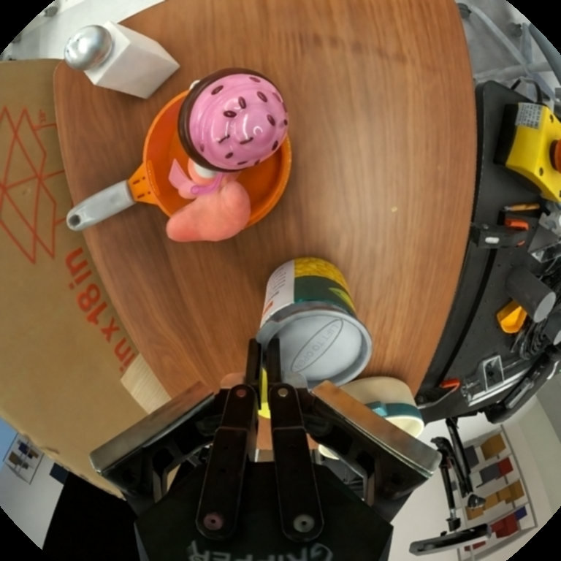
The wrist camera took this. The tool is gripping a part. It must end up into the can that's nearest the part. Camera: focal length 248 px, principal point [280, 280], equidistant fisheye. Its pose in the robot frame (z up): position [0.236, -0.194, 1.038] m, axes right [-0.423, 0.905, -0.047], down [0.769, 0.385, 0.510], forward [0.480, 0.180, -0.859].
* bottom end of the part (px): [315, 347]
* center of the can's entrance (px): [310, 341]
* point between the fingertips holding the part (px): [265, 350]
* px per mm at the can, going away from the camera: 1.1
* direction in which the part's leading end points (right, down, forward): [0.04, -0.42, 0.91]
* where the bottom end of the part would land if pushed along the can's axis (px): [314, 340]

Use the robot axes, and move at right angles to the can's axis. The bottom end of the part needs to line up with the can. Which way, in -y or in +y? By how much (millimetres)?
-y, 2 mm

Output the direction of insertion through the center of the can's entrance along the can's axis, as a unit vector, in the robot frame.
[0.00, 0.00, -1.00]

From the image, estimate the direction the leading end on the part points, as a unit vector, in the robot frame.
[0.09, 0.04, -0.99]

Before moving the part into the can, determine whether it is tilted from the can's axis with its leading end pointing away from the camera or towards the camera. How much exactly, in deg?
away, 6°

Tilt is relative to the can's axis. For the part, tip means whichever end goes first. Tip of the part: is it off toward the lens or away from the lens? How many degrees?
Away from the lens, 6°

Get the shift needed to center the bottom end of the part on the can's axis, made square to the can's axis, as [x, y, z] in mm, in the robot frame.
[1.5, -2.2, 0.0]
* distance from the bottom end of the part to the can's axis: 3 mm
